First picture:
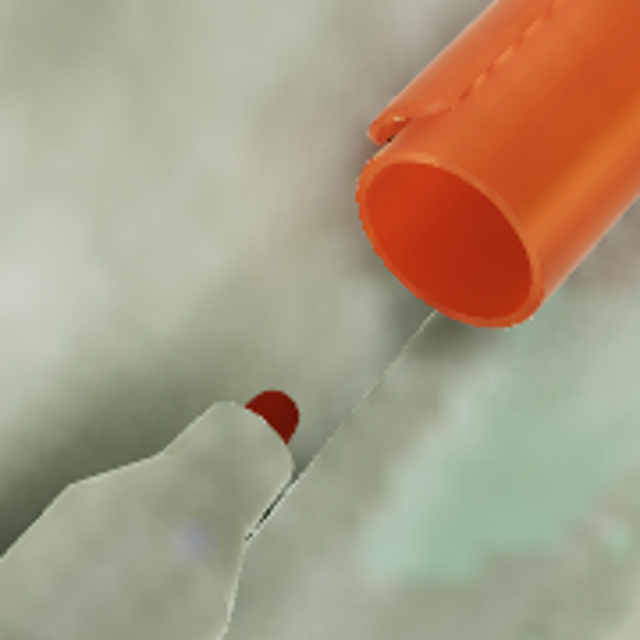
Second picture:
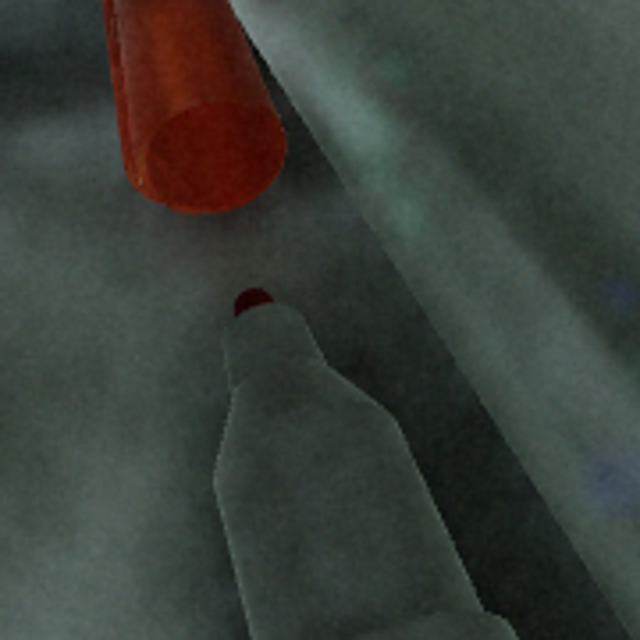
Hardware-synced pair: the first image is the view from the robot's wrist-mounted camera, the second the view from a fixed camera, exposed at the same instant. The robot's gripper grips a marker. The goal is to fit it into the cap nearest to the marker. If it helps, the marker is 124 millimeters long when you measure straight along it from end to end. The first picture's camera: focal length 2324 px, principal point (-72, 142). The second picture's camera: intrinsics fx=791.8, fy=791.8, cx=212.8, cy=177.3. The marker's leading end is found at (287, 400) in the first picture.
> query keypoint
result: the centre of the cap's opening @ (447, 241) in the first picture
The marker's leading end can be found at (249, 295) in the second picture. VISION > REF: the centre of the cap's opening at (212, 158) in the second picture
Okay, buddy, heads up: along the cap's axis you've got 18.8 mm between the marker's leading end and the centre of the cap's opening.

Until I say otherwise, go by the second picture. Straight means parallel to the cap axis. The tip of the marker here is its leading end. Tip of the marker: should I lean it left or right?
Right.
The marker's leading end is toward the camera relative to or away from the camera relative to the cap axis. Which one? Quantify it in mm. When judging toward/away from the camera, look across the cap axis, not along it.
Away, 0.4 mm
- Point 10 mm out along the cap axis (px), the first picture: (366, 324)
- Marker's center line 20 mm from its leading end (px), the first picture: (105, 603)
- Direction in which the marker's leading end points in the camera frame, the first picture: [0.66, -0.61, 0.44]
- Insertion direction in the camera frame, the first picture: [0.67, -0.57, 0.48]
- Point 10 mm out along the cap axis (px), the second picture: (230, 223)
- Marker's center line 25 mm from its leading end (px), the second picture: (351, 586)
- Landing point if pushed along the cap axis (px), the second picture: (213, 161)
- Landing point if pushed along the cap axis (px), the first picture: (442, 240)
